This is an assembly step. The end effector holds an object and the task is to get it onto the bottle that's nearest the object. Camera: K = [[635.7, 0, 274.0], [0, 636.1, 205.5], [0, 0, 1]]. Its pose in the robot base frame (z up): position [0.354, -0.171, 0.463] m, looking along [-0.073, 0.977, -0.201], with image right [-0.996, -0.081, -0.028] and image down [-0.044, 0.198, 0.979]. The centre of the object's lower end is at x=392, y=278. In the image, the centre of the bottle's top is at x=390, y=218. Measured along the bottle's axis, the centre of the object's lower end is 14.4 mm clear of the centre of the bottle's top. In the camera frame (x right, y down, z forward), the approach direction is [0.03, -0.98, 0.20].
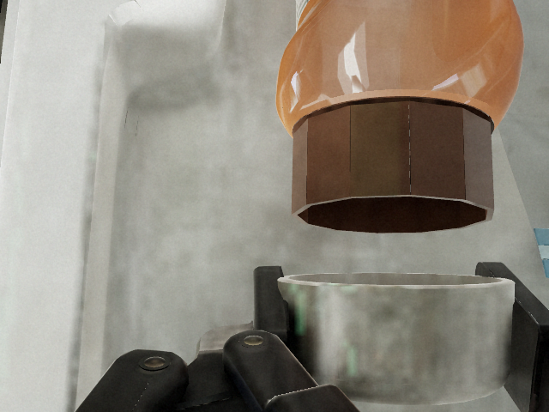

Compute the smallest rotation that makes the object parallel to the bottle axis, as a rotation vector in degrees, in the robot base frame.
[8, 2, 0]

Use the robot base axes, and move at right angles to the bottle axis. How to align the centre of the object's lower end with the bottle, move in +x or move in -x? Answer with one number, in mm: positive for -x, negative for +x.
-0.3

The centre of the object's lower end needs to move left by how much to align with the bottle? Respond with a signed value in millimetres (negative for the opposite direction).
0.3

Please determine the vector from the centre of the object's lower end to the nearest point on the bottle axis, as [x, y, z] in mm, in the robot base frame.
[0.3, -0.1, 0.0]

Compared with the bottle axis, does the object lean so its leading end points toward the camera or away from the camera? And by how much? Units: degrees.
toward, 9°

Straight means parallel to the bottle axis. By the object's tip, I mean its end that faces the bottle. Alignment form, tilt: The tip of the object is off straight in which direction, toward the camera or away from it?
The tip is off straight by 9° toward the camera.
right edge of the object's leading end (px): x=513, y=279
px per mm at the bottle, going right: 4.2
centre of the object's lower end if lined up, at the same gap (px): x=390, y=278
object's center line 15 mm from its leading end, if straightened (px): x=392, y=343
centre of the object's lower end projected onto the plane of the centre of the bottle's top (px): x=391, y=218
